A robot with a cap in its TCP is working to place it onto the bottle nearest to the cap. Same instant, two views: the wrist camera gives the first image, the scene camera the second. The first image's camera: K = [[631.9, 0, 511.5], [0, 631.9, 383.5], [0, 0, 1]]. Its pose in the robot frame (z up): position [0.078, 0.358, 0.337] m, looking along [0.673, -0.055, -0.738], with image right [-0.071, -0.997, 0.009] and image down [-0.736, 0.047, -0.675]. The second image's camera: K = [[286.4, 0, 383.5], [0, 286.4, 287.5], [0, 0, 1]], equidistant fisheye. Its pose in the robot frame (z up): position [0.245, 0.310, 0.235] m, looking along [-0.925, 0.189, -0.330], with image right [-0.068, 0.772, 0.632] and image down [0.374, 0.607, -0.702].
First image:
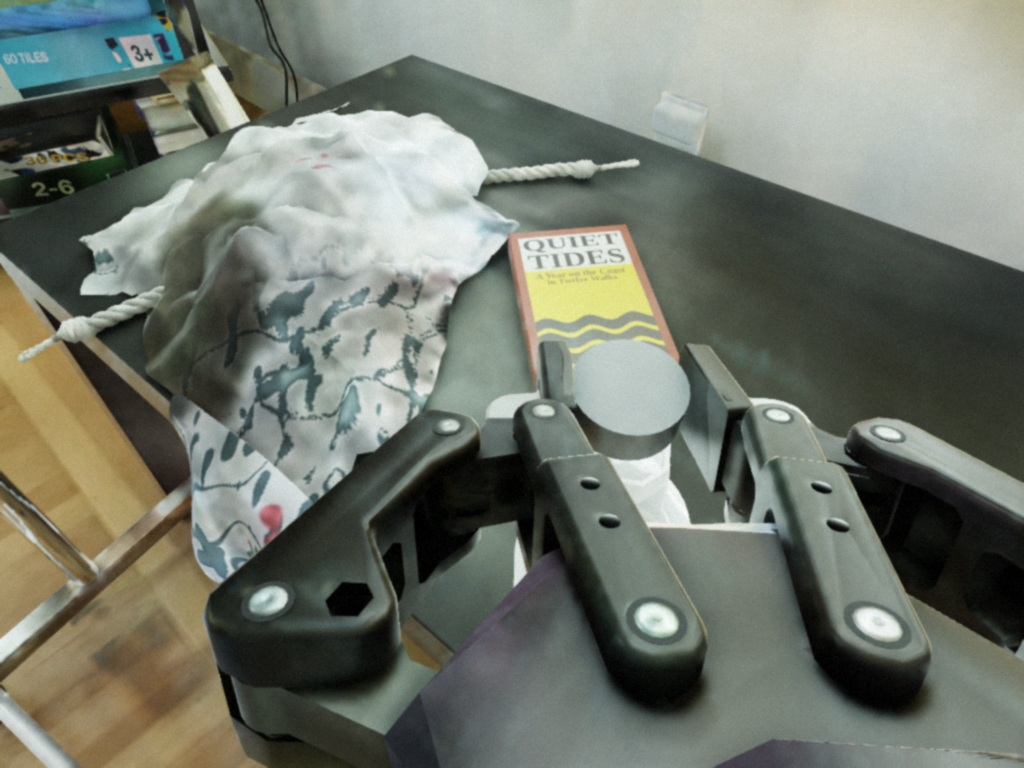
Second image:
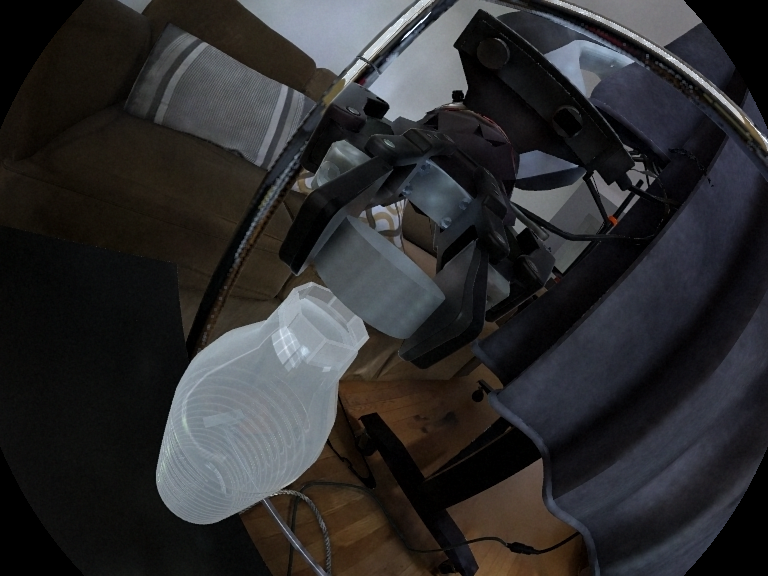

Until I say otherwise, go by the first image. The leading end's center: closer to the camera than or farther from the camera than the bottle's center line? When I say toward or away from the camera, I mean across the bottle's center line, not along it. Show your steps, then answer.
The first image: leading end at (622, 411), bottle at (627, 448)
The second image: leading end at (365, 293), bottle at (332, 314)
Let g be the gap along the axis, d the offset away from the first image's camera, and s the offset to the right in the first image
s ≈ -3.5 mm
In the first image it looks 9.1 mm out along the axis: 0.62 g + 0.79 d + 0.01 s = 9.1
In the second image it looks 8.7 mm out along the axis: 0.87 g - 0.48 d + 0.12 s = 8.7
Solving: g = 11.8 mm, d = 2.3 mm
=> farther
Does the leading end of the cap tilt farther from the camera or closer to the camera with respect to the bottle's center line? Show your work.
Leading end at (622, 411)
10 mm back along its center line: (628, 389)
If it were straight, that would be at (628, 386)
The difference has a component of 2.9 px closer to the camera
At about 2.89 px/mm, that's 2.9 / 2.89 = 1.0 mm
Its top leans asin(1.0 / 10) = 6° that way, so its leading end points farther from the camera
=> farther
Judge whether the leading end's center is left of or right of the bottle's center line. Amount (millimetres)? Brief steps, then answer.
Leading end at (622, 411), bottle at (627, 448)
Gap along the axis ≈ 11.9 mm
Pushed straight on, it lands at (616, 439)
Its miss has a component of 12.9 px left
Scale that way ≈ 3.69 px/mm
Offset = 12.9 / 3.69 = 3.5 mm
=> 3.5 mm left
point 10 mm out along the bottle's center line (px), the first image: (633, 425)
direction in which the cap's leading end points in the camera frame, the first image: [-0.01, 0.59, 0.81]
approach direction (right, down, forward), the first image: [-0.01, 0.68, 0.74]
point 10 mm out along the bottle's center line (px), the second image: (354, 287)
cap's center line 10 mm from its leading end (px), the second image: (391, 262)
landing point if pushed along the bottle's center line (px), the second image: (337, 325)
